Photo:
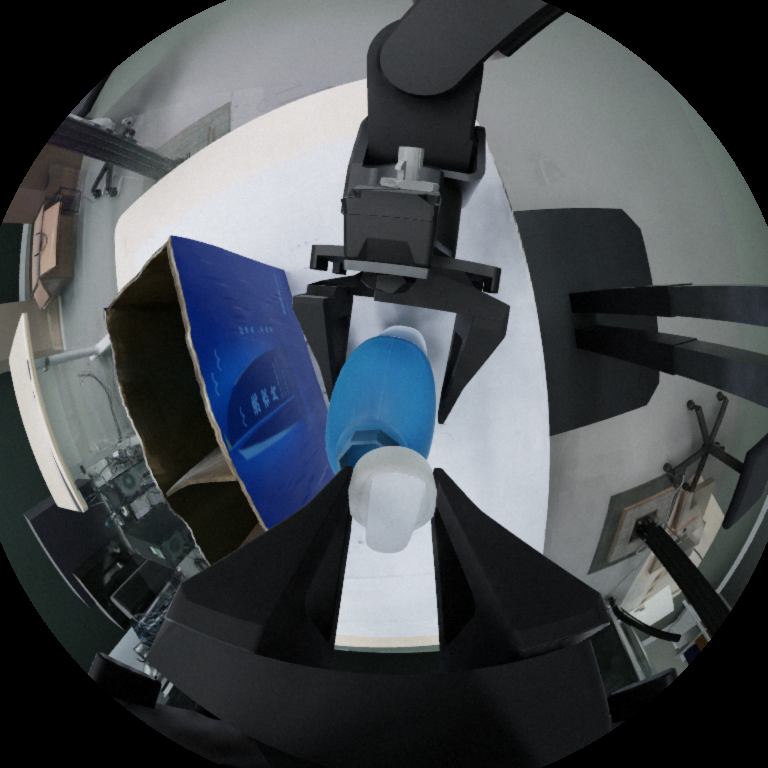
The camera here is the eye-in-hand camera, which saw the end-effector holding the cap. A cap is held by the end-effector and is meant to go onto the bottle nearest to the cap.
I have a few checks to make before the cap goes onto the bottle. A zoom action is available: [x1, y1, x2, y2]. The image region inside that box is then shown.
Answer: [300, 360, 470, 530]
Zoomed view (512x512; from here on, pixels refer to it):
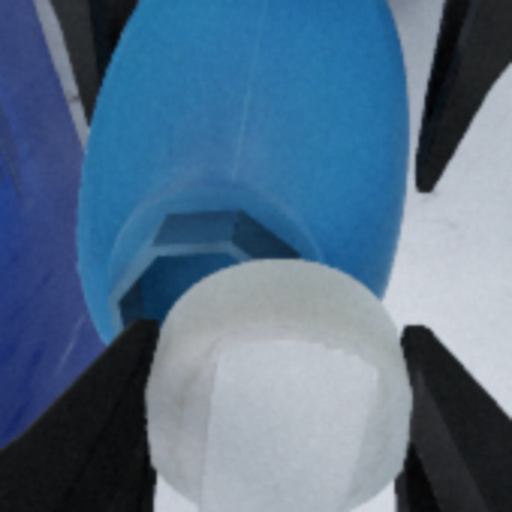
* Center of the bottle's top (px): [204, 329]
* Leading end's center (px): [278, 362]
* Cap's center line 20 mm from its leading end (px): [277, 469]
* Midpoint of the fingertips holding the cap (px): [279, 359]
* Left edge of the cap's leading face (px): [157, 340]
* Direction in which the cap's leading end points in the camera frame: [0.03, -0.30, 0.95]
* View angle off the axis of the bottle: 32 degrees
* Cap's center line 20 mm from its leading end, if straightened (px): [262, 459]
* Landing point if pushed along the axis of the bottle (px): [280, 353]
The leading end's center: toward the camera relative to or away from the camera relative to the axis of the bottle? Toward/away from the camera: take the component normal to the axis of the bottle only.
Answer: Away
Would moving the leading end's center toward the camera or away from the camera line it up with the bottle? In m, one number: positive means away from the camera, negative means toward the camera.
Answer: -0.0010
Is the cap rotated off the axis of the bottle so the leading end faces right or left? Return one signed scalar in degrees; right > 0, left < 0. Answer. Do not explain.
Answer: -5
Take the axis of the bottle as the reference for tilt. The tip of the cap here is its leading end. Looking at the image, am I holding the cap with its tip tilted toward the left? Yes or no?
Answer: Yes
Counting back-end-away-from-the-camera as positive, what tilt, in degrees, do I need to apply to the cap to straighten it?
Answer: -3 degrees
